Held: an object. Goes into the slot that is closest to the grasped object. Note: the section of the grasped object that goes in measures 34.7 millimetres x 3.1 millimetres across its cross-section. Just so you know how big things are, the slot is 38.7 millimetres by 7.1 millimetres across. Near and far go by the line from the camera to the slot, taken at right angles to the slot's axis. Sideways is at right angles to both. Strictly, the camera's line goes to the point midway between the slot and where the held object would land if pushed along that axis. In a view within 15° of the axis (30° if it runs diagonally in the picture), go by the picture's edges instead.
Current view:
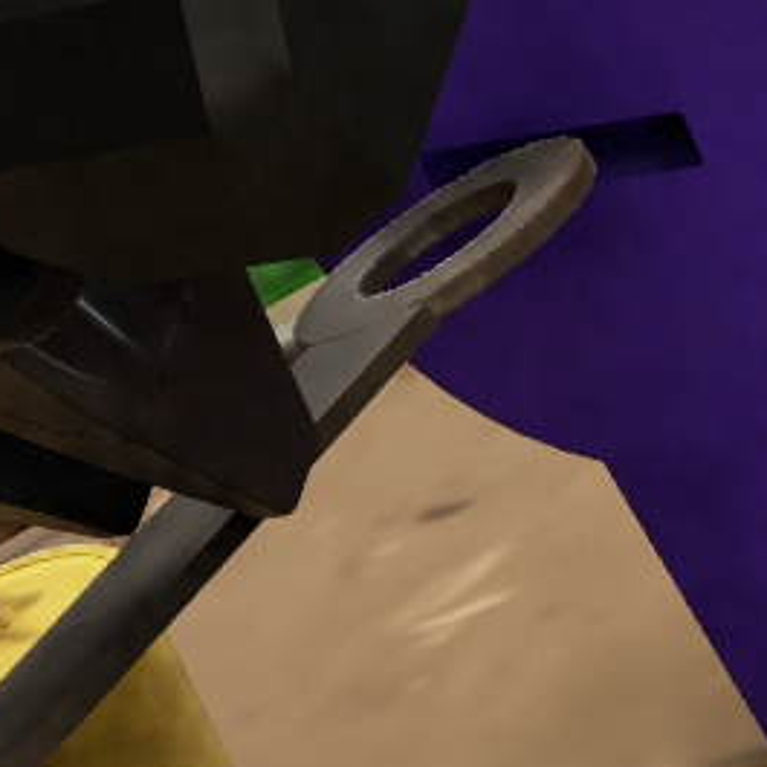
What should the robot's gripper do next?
Turn the object 11° clockwise, as seen from its rear end. Shift the object 2.6 mm right and 2.5 mm towards the camera. Then push it straight in.
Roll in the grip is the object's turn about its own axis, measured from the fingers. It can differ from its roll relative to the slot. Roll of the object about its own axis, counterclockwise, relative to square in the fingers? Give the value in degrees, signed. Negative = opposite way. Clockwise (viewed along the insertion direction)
10
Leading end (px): [528, 157]
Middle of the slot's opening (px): [558, 159]
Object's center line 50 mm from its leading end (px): [306, 399]
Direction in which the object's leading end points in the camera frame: [0.47, -0.54, 0.70]
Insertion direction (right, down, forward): [0.47, -0.52, 0.71]
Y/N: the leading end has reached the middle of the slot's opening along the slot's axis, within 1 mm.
Yes
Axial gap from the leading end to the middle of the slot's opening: 0.6 mm
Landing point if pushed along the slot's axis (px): [530, 155]
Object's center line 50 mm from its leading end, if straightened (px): [306, 388]
